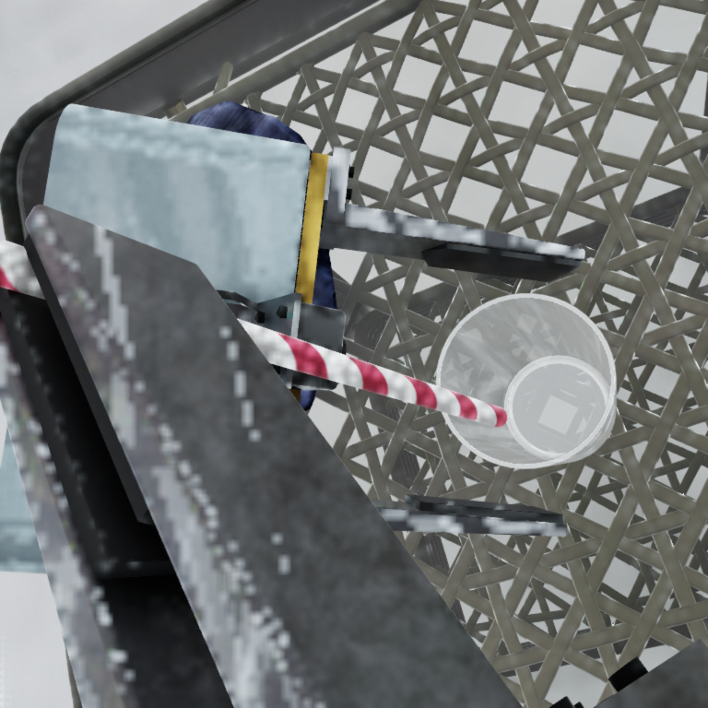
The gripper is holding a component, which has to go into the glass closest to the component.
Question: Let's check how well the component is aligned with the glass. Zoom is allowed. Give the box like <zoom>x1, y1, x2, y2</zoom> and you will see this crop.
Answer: <zoom>268, 240, 708, 680</zoom>
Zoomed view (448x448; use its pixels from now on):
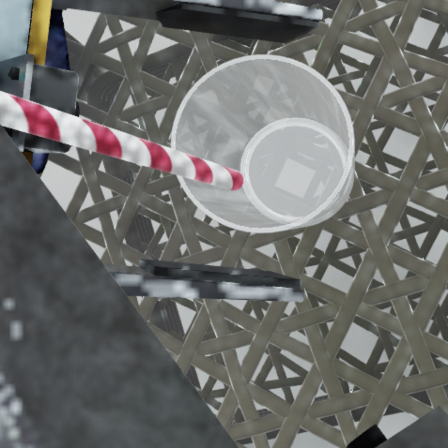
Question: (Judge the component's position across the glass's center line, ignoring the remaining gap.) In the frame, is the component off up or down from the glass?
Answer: down
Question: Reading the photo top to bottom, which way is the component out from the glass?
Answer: Toward the bottom
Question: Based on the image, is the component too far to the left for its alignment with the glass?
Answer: Yes
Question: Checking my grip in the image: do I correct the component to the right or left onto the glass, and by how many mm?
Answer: Right, 7.5 mm
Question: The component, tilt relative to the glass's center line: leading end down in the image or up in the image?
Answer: down
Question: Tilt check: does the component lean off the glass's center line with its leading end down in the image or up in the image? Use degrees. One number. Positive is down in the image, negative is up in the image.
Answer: 5
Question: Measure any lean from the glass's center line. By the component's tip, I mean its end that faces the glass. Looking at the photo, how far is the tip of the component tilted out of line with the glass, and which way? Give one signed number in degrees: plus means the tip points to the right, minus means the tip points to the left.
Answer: 15°
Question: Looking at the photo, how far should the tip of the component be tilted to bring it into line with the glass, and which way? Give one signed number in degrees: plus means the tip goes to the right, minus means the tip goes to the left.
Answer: -15°
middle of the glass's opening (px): (258, 141)
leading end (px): (234, 180)
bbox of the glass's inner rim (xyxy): [175, 59, 348, 227]
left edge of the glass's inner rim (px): (174, 145)
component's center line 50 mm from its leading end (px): (150, 154)
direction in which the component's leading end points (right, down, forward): [0.60, 0.21, 0.77]
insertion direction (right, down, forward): [0.37, 0.15, 0.92]
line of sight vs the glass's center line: 11°
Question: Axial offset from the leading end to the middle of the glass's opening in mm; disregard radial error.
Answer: Can't tell exactly when looking along the axis: roughly 0 to 7 mm. A side view would help.
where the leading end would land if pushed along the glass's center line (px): (235, 181)
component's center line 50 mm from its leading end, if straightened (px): (198, 167)
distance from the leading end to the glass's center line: 14.4 mm
